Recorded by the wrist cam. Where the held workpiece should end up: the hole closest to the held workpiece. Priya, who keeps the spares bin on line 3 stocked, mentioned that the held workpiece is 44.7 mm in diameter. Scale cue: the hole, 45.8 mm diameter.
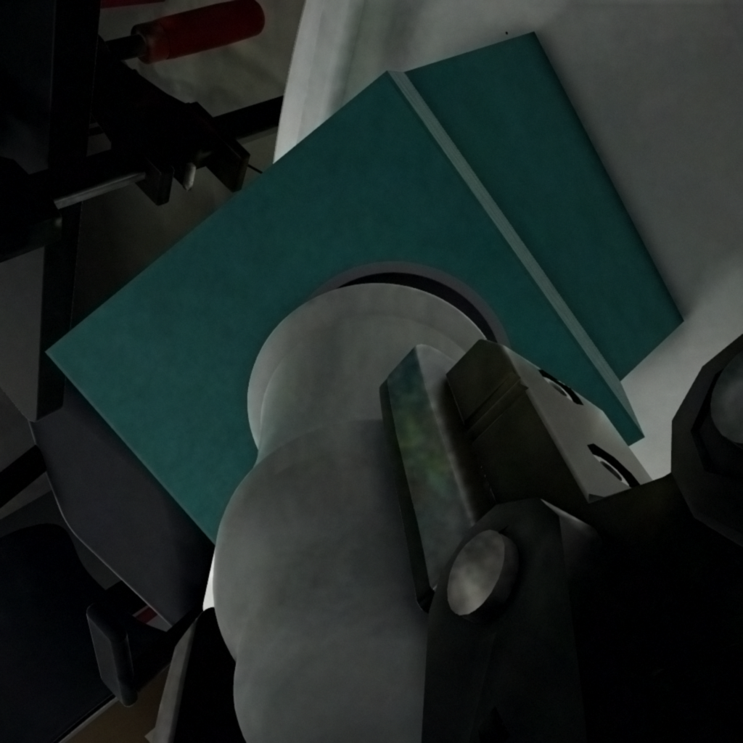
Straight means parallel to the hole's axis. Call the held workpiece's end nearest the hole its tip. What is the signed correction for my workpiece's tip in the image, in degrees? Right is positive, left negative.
8°
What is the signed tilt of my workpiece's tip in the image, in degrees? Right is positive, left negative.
-8°
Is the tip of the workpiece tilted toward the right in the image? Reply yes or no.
no
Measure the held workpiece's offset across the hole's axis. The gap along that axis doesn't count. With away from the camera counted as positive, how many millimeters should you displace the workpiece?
6.3 mm
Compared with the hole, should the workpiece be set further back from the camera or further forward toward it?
Further back
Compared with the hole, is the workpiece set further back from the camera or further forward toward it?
Further forward
